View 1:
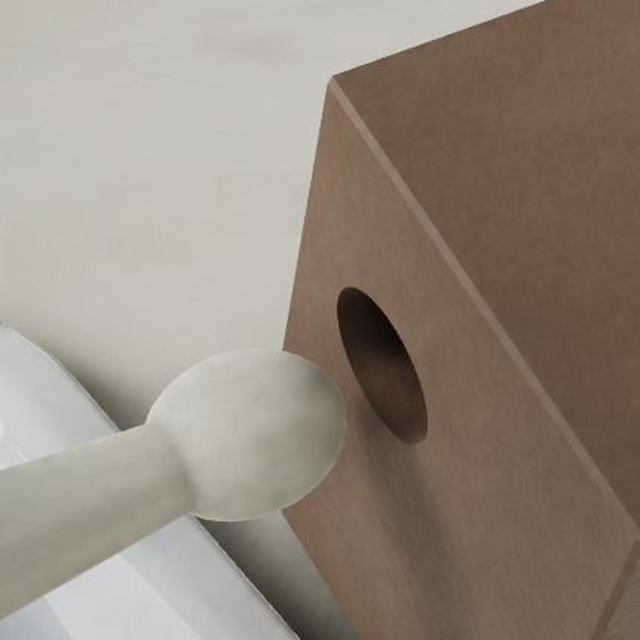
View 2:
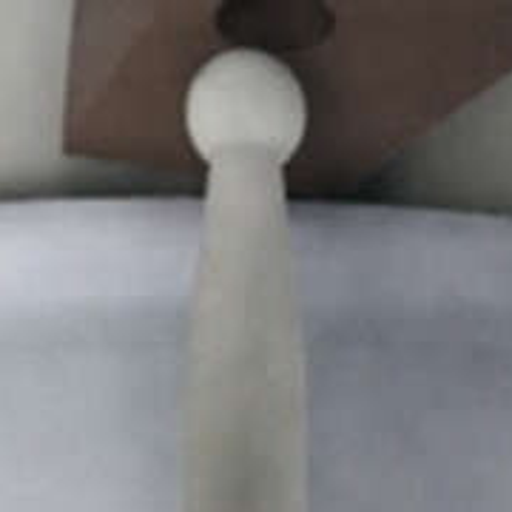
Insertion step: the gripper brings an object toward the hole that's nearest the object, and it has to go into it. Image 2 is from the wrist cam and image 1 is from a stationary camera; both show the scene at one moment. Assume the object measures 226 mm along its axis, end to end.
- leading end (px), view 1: (337, 393)
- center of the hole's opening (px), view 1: (381, 366)
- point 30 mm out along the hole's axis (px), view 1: (69, 500)
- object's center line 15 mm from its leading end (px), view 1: (188, 459)
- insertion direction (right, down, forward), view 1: [0.76, -0.38, 0.53]
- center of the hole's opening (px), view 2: (275, 22)
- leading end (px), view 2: (246, 55)
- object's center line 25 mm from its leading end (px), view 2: (245, 214)
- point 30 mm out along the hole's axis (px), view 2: (273, 214)
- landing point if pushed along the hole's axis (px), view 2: (246, 38)
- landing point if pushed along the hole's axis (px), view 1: (366, 381)
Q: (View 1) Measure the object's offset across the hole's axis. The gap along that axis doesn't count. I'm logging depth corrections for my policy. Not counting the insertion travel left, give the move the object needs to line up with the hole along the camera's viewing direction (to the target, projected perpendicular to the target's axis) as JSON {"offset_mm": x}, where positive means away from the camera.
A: {"offset_mm": -5.5}
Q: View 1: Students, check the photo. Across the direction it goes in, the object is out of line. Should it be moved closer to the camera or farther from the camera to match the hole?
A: Closer
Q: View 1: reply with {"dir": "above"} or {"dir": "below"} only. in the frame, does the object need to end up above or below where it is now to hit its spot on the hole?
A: {"dir": "above"}
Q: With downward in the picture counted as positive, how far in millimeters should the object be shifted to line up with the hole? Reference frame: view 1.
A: -0.7 mm
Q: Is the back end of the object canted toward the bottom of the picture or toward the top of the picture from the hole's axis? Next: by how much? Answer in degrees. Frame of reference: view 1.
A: 0°
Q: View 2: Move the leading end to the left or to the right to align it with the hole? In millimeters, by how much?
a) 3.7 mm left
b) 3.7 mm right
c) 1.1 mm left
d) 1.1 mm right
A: b
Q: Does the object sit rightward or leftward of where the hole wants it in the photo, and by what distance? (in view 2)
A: Leftward, 3.7 mm
